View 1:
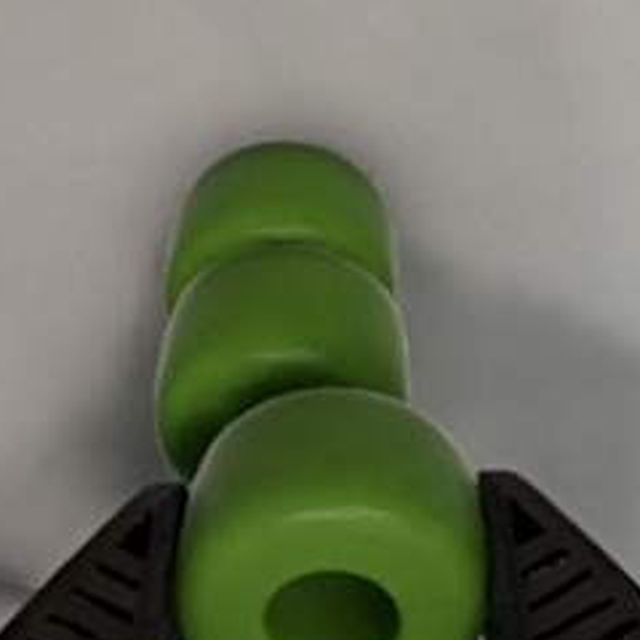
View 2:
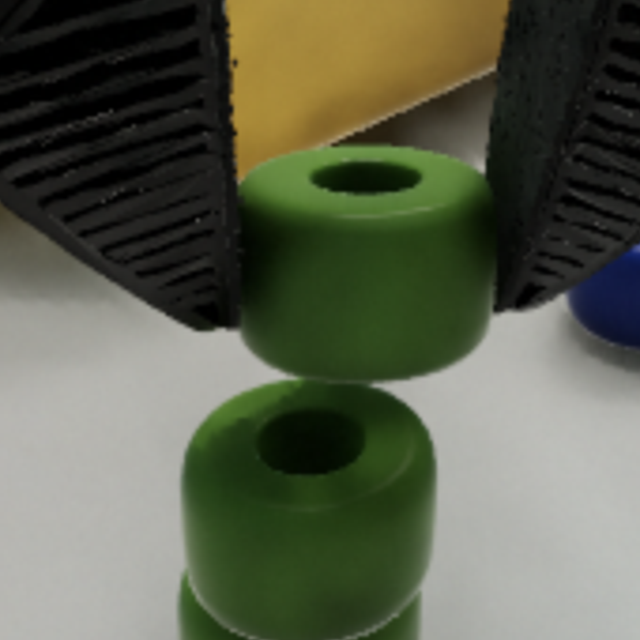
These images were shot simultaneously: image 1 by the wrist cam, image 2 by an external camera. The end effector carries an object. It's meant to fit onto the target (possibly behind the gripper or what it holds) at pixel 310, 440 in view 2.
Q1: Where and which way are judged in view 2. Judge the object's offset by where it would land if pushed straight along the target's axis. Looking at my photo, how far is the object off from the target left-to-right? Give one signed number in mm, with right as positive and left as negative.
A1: +5.9 mm
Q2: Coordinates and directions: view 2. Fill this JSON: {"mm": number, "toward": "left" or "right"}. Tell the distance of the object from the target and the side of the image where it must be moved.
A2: {"mm": 5.9, "toward": "left"}
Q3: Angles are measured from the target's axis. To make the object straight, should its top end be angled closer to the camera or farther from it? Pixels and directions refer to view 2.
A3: It should be angled closer to the camera.
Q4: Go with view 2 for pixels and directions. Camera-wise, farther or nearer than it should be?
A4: Farther
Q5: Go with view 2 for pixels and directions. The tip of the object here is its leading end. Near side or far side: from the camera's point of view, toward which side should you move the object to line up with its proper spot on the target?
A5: Near side
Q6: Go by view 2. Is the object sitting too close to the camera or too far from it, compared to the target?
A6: Too far
